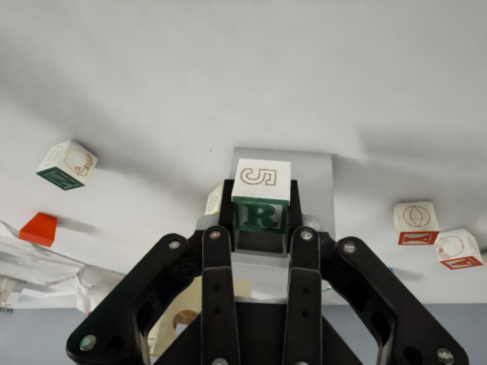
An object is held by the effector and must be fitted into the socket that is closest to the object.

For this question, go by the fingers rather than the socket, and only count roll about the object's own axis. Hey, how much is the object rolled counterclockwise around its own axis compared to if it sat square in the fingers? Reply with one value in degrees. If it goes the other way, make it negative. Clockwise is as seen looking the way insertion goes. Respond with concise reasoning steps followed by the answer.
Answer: Across its leading end, its midline runs from (237, 210) to (286, 214)
Square in the fingers, that would run from (237, 212) to (286, 213)
So it's rolled about 5° clockwise
Answer: -5
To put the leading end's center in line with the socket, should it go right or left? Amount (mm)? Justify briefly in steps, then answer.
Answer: Leading end at (261, 212), socket at (261, 229)
Gap along the axis ≈ 19.6 mm
Pushed straight in, it lands at (261, 226)
Its miss has a component of 0.2 px right
Scale that way ≈ 1.5 px/mm
Offset = 0.2 / 1.5 = 0.1 mm
Answer: Left, 0.1 mm
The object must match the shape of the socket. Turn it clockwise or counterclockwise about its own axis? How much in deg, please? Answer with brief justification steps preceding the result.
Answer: Across its leading end, its midline runs from (237, 210) to (286, 214)
Matched to the socket, that would run from (237, 210) to (286, 214)
So it's rolled about 0°
Answer: 0 degrees
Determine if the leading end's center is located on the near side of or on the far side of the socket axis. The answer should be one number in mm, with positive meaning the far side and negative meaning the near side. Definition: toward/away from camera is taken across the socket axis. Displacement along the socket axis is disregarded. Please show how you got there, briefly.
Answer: Leading end at (261, 212), socket at (261, 229)
Gap along the axis ≈ 19.6 mm
Pushed straight in, it lands at (261, 226)
Its miss has a component of 2.6 px to the far side
Scale that way ≈ 1.37 px/mm
Offset = 2.6 / 1.37 = 1.9 mm
Answer: +1.9
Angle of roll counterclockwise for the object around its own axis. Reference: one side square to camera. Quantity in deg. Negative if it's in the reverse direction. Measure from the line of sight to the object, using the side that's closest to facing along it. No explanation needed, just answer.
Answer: -4
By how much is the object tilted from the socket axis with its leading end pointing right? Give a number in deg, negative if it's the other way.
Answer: 0
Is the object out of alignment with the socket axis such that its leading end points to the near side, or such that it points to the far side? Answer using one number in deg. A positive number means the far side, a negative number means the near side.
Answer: -12
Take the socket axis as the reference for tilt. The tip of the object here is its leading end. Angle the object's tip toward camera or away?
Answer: away
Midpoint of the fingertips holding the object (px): (260, 191)
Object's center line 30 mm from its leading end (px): (262, 177)
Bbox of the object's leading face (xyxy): [233, 193, 287, 235]
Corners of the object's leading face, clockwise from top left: (240, 193), (287, 196), (285, 235), (233, 230)
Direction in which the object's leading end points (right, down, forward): [0.03, 0.71, 0.70]
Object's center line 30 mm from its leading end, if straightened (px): (262, 186)
